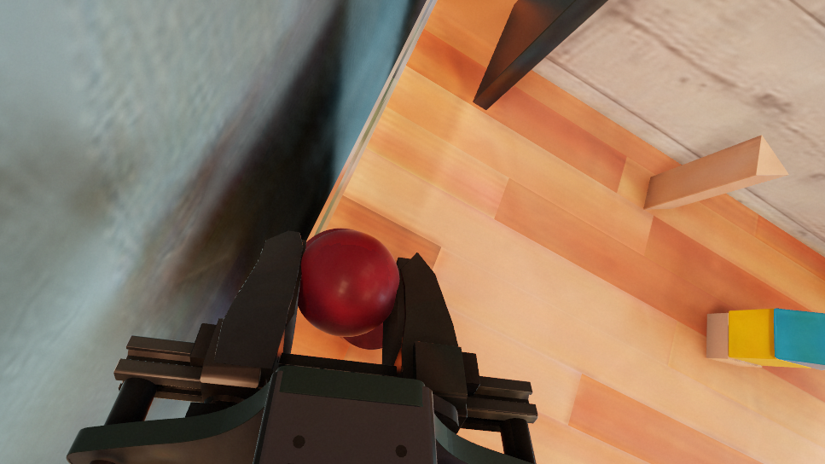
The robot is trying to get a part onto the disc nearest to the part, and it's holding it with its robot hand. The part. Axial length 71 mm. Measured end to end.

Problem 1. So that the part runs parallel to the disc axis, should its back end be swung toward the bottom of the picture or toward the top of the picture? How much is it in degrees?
up, 8.8 degrees
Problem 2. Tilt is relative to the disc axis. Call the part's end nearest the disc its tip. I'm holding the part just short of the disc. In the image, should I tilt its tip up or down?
Down
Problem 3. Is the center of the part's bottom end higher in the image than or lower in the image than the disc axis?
higher
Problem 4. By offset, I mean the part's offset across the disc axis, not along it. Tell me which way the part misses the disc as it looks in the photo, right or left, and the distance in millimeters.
Left, 23.5 millimeters
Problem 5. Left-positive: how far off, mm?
23.5 mm
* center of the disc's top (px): (372, 306)
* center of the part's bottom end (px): (340, 276)
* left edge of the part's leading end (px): (291, 274)
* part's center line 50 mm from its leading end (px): (347, 282)
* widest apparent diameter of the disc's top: 84 px
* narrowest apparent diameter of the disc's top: 80 px
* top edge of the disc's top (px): (373, 265)
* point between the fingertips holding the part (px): (348, 264)
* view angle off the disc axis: 16.4 degrees
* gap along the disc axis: 34.6 mm
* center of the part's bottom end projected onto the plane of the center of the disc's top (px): (324, 285)
